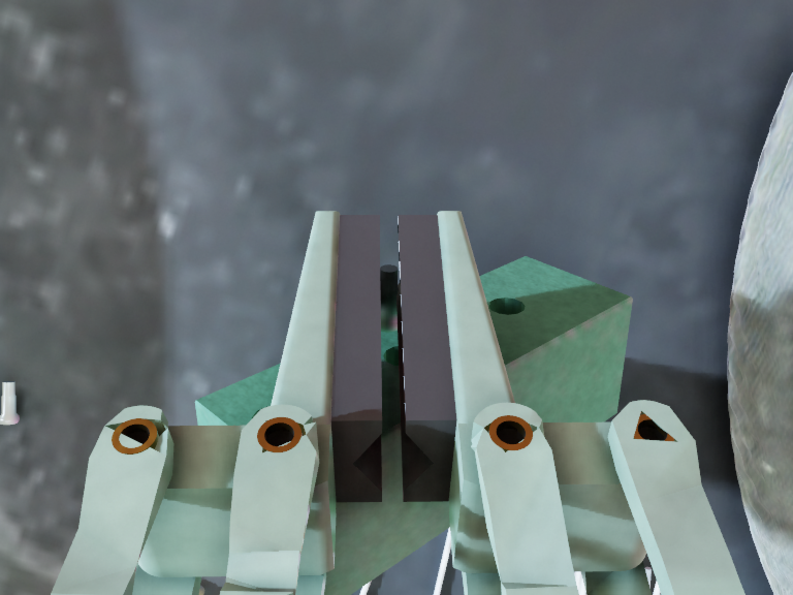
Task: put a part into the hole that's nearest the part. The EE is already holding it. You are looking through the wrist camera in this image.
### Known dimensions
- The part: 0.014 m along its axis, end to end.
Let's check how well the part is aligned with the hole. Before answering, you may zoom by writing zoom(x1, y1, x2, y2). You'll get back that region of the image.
zoom(310, 260, 460, 410)
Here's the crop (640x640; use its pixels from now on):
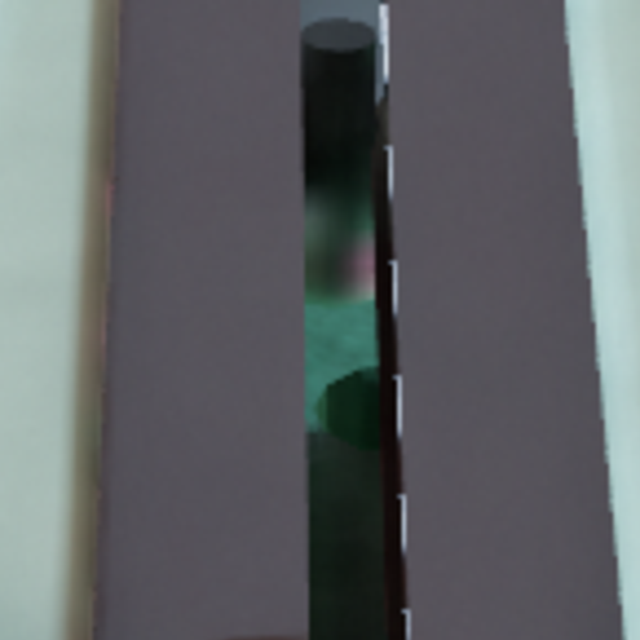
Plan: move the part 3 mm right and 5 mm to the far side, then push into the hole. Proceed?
No. That move goes the wrong way. Shift the part 3 mm right and 5 mm to the near side. Then slide it straight in.
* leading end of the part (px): [332, 285]
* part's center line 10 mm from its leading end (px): [337, 101]
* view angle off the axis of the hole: 59 degrees
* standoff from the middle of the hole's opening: 4 mm
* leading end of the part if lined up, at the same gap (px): [401, 338]
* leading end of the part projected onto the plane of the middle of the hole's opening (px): [333, 354]
